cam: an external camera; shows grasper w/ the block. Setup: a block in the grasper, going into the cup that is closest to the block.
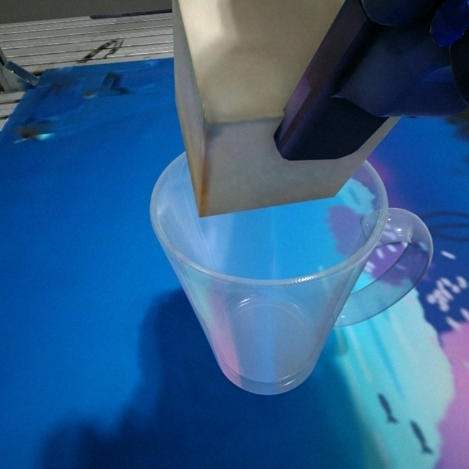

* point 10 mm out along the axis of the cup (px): [265, 167]
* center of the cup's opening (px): [265, 188]
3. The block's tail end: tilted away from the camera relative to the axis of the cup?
no
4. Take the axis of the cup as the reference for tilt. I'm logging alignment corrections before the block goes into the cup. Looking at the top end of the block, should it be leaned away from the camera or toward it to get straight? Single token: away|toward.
away
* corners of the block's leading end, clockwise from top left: [175, 101], [297, 90], [334, 197], [198, 218]
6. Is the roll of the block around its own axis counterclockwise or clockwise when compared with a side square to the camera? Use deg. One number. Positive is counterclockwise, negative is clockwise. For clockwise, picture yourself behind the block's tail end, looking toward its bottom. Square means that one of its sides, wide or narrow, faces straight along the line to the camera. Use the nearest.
27
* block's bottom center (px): [252, 148]
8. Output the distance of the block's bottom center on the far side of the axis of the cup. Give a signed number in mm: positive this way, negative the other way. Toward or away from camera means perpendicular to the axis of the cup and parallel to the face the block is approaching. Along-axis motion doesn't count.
8.0
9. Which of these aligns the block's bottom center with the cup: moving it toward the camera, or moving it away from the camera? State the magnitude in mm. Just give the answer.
toward, 8.0 mm
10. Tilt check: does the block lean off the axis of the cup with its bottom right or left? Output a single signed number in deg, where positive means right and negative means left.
-11
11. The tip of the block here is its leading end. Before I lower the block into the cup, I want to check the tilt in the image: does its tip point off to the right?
No
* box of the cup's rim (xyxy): [154, 129, 382, 278]
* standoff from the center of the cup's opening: 13.0 mm
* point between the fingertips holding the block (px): [278, 74]
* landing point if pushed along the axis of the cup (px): [253, 175]
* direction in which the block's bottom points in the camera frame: [-0.12, 0.36, 0.92]
